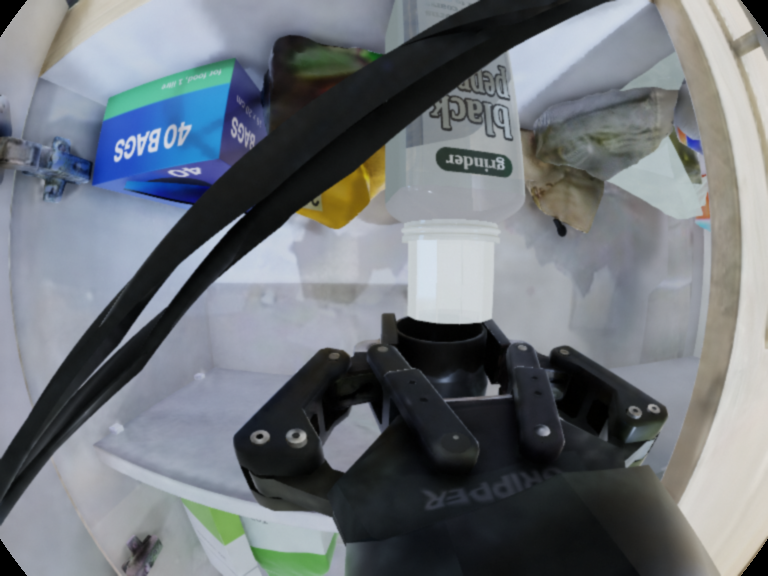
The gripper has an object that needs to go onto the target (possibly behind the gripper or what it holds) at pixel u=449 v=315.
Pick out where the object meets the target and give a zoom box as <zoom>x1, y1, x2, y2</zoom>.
<zoom>320, 260, 490, 430</zoom>
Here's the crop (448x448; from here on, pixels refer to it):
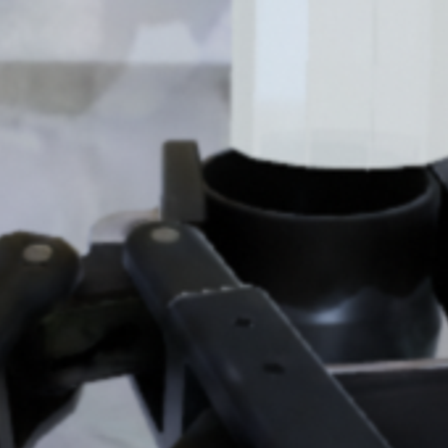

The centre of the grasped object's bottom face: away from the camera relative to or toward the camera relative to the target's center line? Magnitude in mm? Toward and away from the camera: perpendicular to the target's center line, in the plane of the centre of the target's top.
Hard to tell from this view: probably between 7.0 mm toward and 4.0 mm away. I'd look again from closer, or from another side.

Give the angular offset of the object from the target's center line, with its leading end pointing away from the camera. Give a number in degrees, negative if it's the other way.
-6.4

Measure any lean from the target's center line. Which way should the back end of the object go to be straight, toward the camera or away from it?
Toward the camera, by 6.4°.
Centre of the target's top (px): (342, 145)
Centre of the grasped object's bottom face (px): (315, 173)
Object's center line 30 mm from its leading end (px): (307, 314)
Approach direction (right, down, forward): [0.00, -0.99, -0.10]
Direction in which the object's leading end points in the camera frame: [-0.01, -0.98, -0.21]
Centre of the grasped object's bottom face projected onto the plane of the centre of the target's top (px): (316, 144)
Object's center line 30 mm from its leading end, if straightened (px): (308, 322)
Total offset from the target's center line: 4.7 mm
